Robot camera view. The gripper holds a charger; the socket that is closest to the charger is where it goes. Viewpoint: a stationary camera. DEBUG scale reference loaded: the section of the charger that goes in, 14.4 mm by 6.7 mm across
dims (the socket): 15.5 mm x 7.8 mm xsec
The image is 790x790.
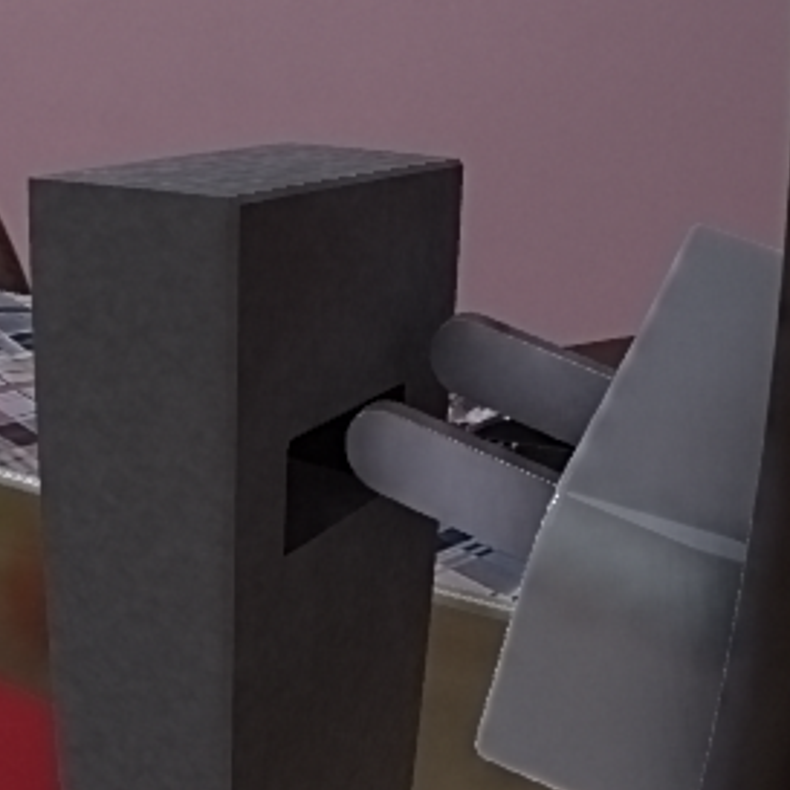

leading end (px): (391, 384)
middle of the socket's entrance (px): (348, 464)
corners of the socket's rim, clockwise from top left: (287, 441), (405, 381), (398, 483), (283, 557)
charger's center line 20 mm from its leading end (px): (679, 491)
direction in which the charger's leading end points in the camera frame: [-0.85, -0.34, 0.39]
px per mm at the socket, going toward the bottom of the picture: 14.9
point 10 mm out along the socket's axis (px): (484, 498)
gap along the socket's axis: 2 mm
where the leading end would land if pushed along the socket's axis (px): (364, 378)
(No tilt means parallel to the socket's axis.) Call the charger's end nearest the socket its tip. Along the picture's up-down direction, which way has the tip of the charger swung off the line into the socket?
Upward
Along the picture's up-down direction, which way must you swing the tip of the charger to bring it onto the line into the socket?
Downward
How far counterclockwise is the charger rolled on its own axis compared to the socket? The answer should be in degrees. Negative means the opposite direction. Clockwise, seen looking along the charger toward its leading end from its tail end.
14
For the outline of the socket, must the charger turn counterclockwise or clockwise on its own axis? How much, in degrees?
clockwise, 14 degrees
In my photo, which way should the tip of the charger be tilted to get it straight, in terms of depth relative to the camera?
Away from the camera
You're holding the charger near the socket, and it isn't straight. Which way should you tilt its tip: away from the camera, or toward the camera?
away
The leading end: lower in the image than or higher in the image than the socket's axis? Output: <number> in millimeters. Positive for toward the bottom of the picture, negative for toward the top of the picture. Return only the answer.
-6
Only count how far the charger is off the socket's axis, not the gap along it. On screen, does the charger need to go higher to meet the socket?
No
